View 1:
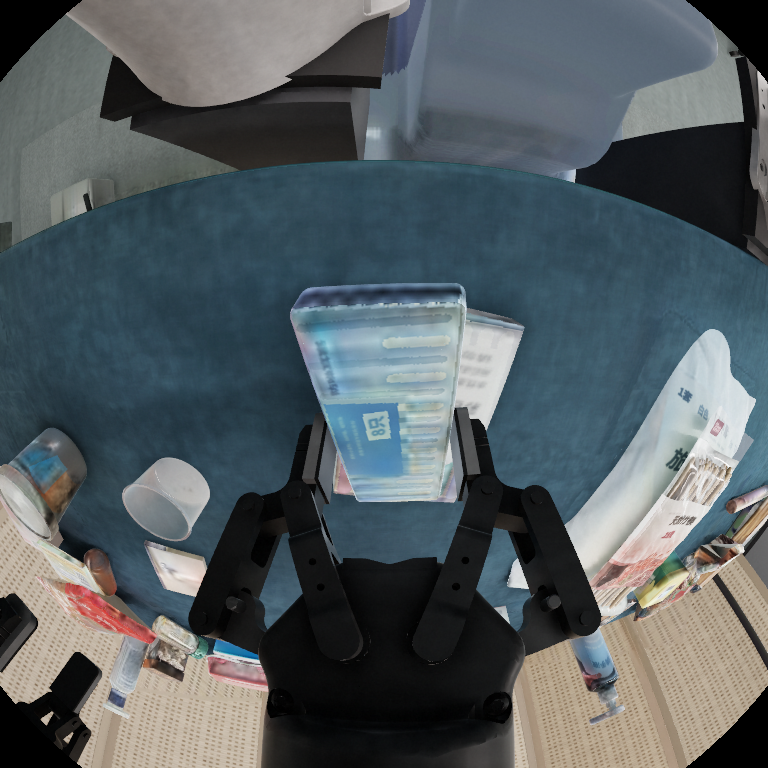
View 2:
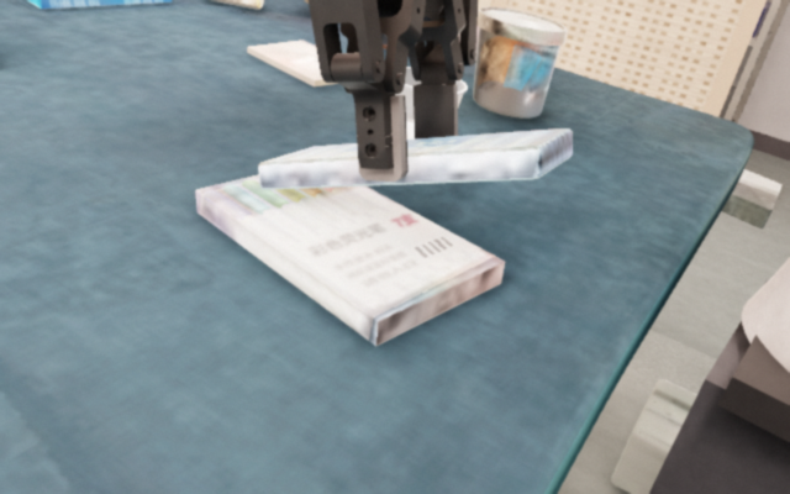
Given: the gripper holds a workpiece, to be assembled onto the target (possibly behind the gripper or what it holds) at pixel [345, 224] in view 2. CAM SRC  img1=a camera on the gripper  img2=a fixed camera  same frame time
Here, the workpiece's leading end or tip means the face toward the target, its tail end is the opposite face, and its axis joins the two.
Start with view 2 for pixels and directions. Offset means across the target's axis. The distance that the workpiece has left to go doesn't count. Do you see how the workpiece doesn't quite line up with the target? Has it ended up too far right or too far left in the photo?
It's ended up too far right.
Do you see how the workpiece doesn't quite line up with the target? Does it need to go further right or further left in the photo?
It needs to go further left.
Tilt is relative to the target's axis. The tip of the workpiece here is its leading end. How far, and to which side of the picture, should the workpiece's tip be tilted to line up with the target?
18° to the left
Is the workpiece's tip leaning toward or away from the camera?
It's leaning toward the camera.
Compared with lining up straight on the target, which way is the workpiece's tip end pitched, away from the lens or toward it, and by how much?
Toward the lens, 13°
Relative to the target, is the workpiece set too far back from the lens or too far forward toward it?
Too far back from the lens, 5 mm.
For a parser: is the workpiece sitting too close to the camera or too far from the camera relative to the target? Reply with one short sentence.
It is too far from the camera.
